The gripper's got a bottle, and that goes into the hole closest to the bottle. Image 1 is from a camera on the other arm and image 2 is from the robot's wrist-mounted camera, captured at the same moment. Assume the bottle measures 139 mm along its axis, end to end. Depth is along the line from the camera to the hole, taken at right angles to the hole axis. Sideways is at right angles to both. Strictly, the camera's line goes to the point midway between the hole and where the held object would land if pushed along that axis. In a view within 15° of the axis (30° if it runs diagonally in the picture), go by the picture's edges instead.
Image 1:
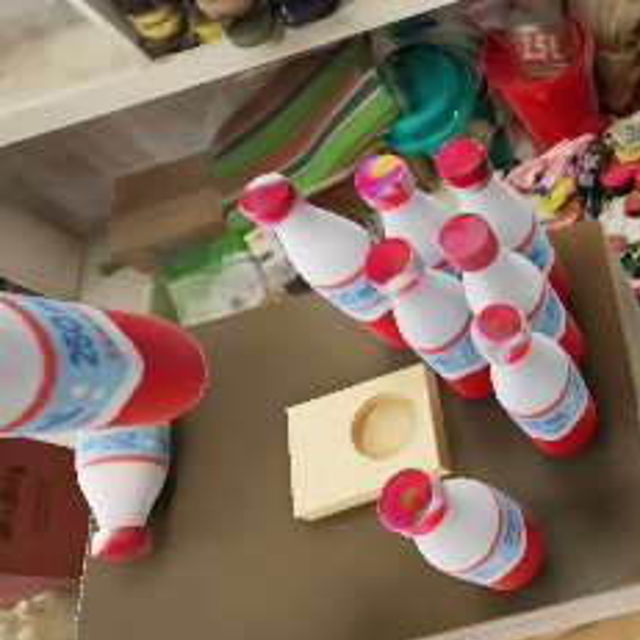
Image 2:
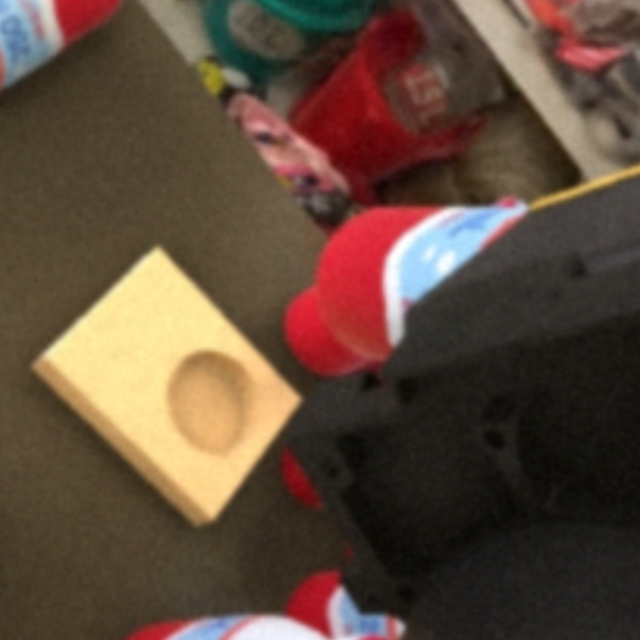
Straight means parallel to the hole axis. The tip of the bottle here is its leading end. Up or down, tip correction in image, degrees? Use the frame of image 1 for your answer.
Down 12°
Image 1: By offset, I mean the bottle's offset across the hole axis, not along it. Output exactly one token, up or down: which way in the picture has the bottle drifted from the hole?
down
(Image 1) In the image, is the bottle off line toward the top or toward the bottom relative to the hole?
Toward the bottom
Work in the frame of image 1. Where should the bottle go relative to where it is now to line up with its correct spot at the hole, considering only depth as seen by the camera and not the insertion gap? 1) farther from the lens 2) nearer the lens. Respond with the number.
2
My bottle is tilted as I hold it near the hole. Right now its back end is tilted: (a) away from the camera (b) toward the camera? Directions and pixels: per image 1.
b
